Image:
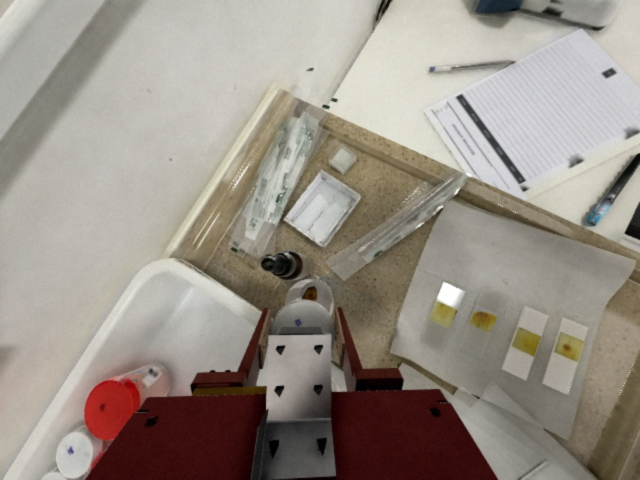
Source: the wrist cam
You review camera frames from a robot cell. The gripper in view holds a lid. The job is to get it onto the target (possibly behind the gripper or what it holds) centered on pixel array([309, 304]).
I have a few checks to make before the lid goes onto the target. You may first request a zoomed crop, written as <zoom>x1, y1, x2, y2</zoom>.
<zoom>220, 240, 400, 420</zoom>
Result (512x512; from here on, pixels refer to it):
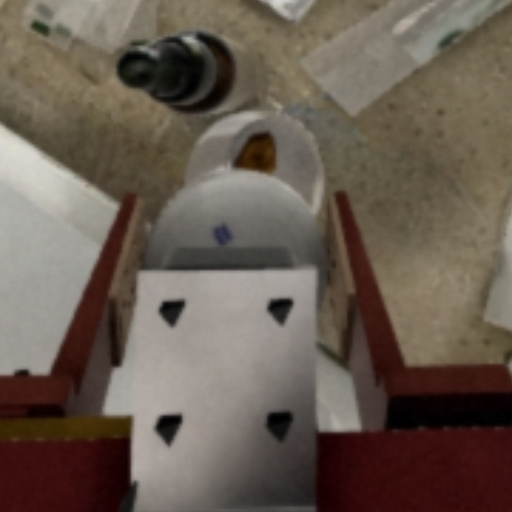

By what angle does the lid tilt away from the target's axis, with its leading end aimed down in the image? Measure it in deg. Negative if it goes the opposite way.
-1

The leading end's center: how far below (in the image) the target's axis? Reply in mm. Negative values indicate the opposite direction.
18.6

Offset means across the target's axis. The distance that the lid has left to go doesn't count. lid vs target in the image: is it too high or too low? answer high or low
low

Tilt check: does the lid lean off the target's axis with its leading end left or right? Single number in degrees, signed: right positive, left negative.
-10

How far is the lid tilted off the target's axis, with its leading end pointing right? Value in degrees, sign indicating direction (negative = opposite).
-10

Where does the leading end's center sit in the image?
(236, 261)

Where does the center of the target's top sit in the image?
(253, 182)

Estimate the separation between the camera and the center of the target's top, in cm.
22.2 cm

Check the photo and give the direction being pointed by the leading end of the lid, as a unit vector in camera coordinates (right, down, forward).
[-0.06, 0.12, 0.99]

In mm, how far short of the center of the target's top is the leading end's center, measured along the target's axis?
Can't tell exactly from nearly end-on: roughly 16 to 39 mm. A look from the side would help.

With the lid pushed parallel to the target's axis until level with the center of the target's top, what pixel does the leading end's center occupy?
(252, 237)
